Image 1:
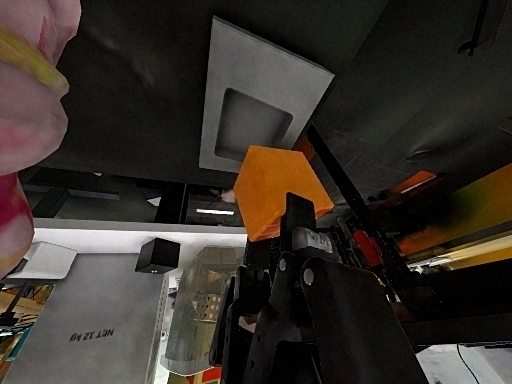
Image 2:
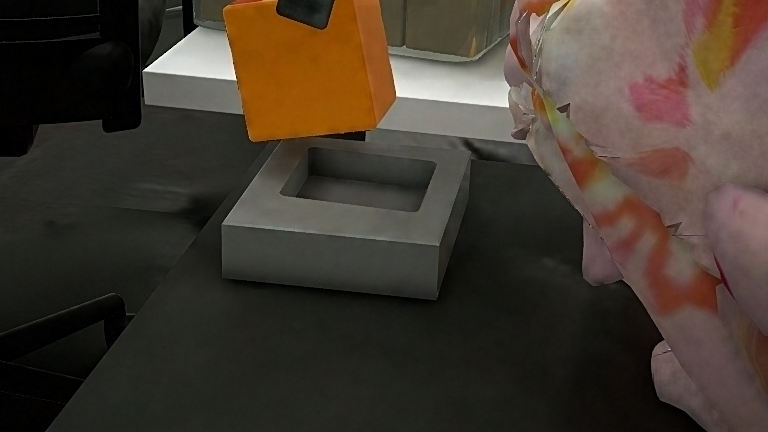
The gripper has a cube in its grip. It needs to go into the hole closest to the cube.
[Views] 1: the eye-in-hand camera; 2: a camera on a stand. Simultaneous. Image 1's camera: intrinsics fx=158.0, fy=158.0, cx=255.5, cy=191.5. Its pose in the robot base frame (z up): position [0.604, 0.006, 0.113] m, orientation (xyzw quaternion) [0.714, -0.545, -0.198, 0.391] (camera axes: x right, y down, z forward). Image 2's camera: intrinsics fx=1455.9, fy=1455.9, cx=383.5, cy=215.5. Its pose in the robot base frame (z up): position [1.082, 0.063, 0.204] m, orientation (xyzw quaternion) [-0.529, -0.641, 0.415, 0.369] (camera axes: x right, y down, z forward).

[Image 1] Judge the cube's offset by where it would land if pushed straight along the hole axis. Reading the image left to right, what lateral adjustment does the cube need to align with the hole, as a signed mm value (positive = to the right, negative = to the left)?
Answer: -5 mm
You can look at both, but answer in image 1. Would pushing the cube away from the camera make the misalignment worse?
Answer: Yes
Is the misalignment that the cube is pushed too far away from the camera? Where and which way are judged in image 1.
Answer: Yes
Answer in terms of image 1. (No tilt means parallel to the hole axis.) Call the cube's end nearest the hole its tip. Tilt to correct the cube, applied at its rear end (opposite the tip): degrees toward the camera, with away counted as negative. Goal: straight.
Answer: 11°
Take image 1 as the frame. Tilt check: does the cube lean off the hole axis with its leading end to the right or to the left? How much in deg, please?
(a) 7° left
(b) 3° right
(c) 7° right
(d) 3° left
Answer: a
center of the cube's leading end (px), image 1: [265, 170]
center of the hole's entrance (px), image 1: [251, 136]
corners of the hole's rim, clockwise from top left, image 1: [225, 87], [297, 110], [267, 167], [213, 158]
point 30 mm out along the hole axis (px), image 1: [256, 159]
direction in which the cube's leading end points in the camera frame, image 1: [-0.30, -0.83, 0.46]
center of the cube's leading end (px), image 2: [325, 122]
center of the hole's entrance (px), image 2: [360, 177]
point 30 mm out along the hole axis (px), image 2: [362, 107]
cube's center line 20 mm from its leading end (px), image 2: [317, 75]
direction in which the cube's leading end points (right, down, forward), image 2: [0.16, 0.95, 0.26]
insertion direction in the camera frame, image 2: [-0.03, 0.92, 0.38]
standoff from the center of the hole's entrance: 15 mm
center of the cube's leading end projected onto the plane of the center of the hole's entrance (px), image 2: [325, 155]
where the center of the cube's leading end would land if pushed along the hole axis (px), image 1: [262, 159]
